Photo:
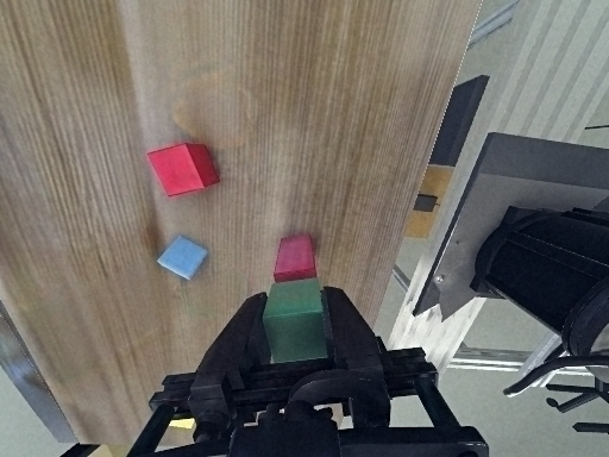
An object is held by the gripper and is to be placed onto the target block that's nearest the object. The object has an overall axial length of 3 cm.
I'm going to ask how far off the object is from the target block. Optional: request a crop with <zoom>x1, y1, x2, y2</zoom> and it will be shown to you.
<zoom>230, 240, 360, 370</zoom>
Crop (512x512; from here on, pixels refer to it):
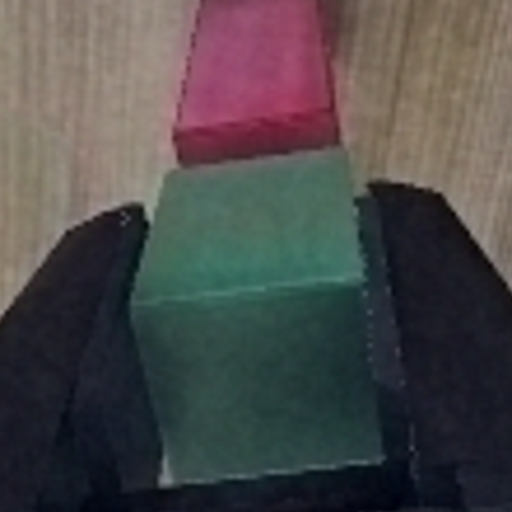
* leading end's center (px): (269, 234)
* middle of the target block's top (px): (267, 194)
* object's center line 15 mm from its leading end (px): (267, 302)
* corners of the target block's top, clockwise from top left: (168, 136), (338, 111), (358, 247), (202, 269)
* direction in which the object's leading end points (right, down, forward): [-0.01, -0.29, 0.96]
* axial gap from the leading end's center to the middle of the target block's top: 11.1 mm
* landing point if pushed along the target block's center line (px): (269, 189)
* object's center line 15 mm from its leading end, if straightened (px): (269, 308)
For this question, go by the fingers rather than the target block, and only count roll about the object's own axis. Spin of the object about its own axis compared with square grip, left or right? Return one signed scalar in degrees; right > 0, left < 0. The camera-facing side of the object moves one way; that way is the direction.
-1
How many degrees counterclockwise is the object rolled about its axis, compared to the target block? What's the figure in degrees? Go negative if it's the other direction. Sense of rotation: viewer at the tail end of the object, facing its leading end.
0
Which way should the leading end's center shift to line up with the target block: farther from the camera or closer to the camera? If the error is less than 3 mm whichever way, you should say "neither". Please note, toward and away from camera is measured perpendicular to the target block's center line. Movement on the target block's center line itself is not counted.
neither
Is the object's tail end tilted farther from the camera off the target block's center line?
no
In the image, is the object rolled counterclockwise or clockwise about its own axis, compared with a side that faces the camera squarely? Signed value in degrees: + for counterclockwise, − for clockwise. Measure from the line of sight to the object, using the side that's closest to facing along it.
11
